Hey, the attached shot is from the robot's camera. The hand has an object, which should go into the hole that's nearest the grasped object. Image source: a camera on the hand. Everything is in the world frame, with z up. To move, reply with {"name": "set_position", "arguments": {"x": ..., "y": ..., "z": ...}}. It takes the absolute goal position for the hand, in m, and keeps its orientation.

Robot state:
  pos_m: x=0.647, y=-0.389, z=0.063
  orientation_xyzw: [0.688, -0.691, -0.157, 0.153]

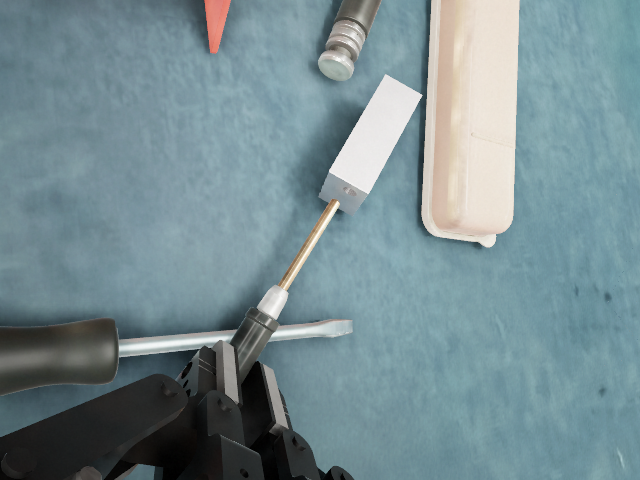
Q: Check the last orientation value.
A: [0.688, -0.691, -0.157, 0.153]

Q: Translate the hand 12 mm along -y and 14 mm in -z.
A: {"name": "set_position", "arguments": {"x": 0.647, "y": -0.401, "z": 0.049}}
